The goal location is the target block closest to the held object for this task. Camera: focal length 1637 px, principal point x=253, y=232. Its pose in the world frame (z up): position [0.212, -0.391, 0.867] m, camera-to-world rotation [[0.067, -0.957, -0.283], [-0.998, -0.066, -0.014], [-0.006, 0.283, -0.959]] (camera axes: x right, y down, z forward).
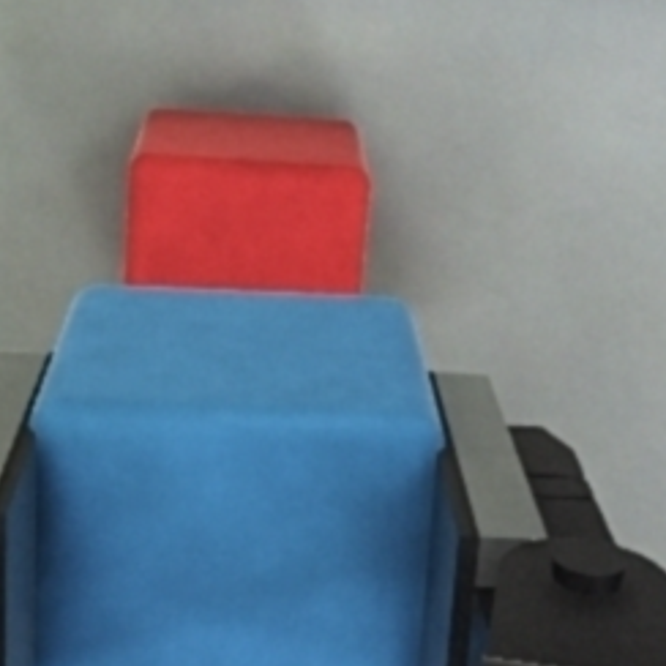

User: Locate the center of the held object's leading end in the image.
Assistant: x=236, y=457
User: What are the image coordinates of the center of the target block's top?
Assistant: x=242, y=293
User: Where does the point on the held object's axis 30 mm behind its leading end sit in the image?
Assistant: x=229, y=599
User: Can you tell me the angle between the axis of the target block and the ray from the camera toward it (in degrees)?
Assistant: 19 deg
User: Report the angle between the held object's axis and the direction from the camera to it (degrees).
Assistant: 24 deg
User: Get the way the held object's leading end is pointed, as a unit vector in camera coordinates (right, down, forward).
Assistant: [0.01, -0.28, 0.96]
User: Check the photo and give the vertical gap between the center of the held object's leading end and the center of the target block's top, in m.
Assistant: 0.0754 m
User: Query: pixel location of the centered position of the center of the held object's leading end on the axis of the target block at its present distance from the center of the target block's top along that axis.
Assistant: x=233, y=521
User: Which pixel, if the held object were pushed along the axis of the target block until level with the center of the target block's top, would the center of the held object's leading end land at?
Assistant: x=244, y=247
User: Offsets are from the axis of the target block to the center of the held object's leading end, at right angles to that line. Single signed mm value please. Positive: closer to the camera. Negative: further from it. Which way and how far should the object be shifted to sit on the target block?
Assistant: -7.3
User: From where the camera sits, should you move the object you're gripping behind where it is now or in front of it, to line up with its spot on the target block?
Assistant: Behind
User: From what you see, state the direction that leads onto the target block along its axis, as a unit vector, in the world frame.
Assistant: [0.00, 0.00, -1.00]
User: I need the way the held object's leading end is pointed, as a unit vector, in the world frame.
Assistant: [0.00, 0.00, -1.00]
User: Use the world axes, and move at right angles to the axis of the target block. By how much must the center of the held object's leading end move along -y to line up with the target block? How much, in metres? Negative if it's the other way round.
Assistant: 0.0001
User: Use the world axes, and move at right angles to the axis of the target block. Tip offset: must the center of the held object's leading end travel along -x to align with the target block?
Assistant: Yes
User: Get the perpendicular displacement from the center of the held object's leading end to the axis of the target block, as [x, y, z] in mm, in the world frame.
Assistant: [-7.3, -0.1, 0.0]
